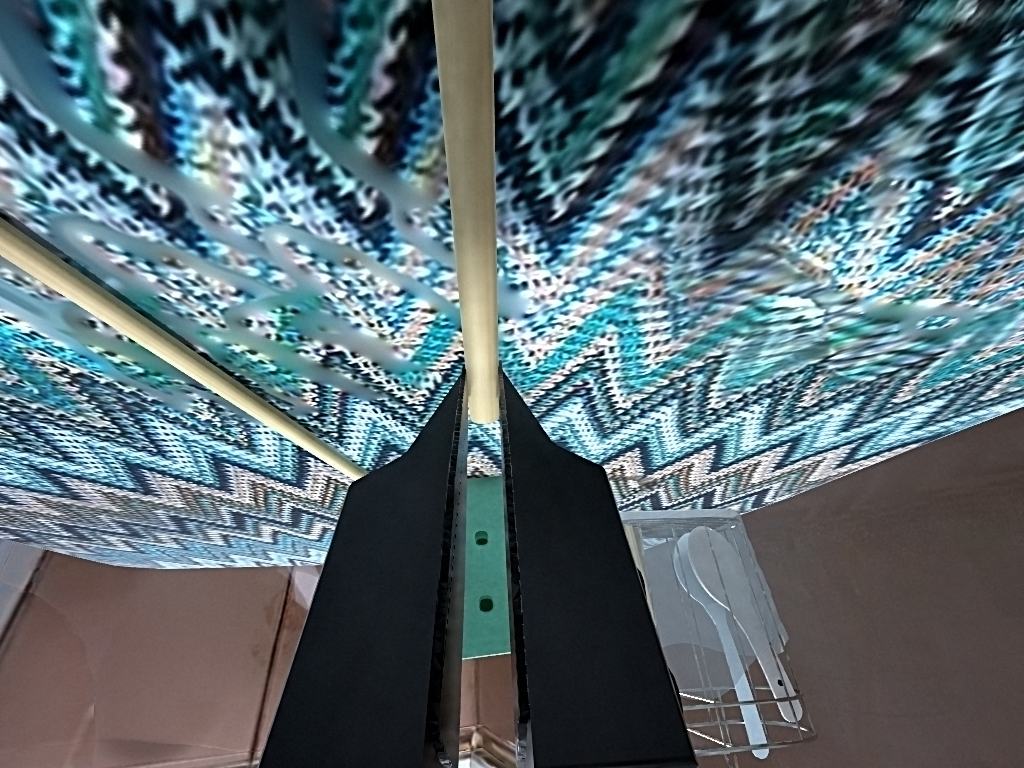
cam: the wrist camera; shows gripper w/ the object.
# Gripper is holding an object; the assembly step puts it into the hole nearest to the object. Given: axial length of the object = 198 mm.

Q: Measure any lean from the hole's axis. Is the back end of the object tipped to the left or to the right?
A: left
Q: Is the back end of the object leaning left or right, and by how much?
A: Left, 2°
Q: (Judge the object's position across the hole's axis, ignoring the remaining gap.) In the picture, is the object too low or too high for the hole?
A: It's too low in the picture.
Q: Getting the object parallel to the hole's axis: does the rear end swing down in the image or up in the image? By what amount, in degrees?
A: Down, 16°
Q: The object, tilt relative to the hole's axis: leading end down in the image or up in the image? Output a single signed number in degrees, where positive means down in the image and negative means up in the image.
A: 16
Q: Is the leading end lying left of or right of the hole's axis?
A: Right
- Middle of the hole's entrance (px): (481, 537)
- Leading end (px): (484, 416)
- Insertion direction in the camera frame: [-0.04, 0.52, 0.85]
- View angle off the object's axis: 44°
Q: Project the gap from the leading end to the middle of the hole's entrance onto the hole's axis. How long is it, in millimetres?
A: Hard to tell from nearly end-on: about 146 to 171 mm. A side view would settle it.
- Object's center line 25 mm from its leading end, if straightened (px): (482, 343)
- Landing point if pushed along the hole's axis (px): (488, 550)
